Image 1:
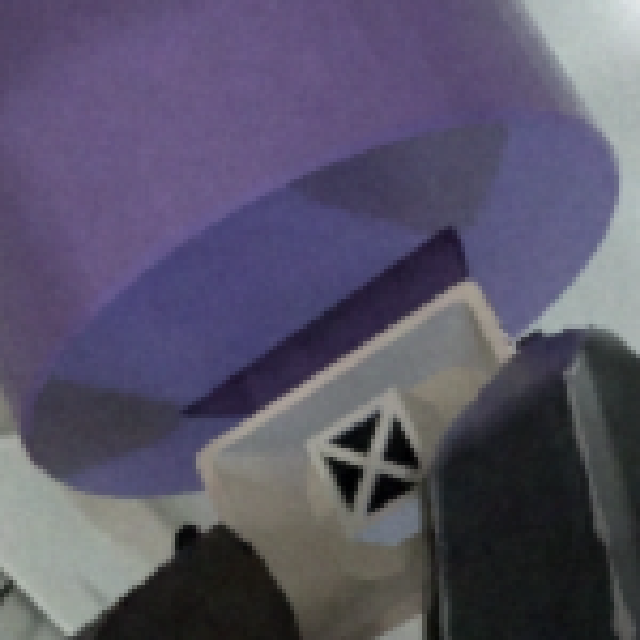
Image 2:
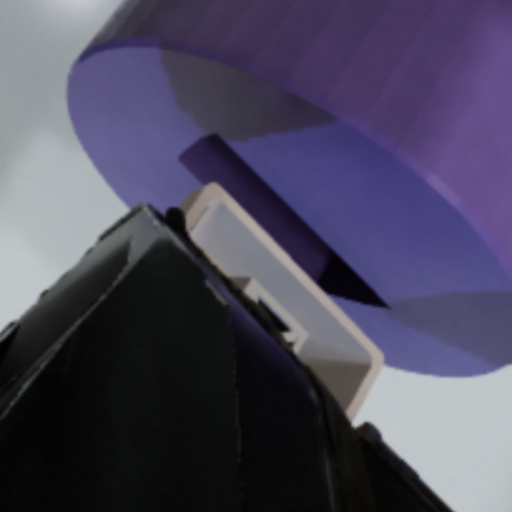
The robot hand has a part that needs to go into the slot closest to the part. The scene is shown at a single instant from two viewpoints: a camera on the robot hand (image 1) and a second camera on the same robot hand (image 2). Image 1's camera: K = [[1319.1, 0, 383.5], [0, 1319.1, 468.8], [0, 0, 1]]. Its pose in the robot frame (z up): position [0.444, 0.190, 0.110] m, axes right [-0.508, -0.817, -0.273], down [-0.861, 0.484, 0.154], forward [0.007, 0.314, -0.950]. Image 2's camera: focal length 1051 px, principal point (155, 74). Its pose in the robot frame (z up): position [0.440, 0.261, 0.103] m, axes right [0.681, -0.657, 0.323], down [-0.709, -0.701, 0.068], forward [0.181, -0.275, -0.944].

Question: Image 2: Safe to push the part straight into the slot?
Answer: No. Swing the part's tail end 3° further from the camera, pivoting on its leading end. Move the part 1.9 mm to the left and 2.2 mm further from the camera. Then push it straight in.
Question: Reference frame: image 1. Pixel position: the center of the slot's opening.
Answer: (337, 336)
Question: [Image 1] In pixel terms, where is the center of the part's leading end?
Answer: (354, 380)
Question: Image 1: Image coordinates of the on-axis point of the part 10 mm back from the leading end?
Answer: (412, 504)
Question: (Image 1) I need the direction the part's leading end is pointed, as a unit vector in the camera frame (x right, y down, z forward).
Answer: [-0.40, -0.86, 0.32]
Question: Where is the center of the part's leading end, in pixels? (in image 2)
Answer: (271, 271)
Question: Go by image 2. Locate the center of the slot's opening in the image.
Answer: (275, 225)
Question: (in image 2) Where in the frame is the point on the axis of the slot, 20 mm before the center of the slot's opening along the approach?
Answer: (157, 412)
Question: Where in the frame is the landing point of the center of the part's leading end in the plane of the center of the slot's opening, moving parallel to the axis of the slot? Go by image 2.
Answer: (298, 228)
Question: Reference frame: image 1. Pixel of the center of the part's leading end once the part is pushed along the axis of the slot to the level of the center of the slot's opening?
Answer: (325, 324)
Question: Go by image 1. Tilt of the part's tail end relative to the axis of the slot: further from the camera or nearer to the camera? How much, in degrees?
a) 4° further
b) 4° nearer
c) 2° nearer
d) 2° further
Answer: c
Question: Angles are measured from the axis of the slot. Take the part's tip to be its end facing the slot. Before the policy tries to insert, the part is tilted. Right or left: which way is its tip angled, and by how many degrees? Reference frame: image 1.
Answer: Right, 2 degrees
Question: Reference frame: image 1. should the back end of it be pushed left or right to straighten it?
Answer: right
